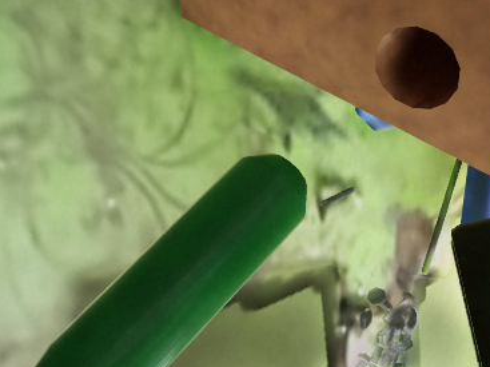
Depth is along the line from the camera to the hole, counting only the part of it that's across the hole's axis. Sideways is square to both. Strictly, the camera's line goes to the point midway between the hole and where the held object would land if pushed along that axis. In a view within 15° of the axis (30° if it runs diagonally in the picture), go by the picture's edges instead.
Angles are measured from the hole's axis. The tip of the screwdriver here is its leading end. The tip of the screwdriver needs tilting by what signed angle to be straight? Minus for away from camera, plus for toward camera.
-5.2°
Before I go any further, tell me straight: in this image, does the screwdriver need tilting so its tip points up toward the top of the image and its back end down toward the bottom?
No
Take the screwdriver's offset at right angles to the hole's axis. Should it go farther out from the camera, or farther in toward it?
Farther in toward the camera, 8.1 mm.
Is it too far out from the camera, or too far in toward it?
Too far out from the camera, 8.1 mm.
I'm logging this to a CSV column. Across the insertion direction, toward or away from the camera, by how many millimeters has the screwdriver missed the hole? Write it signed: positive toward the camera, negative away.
-8.1
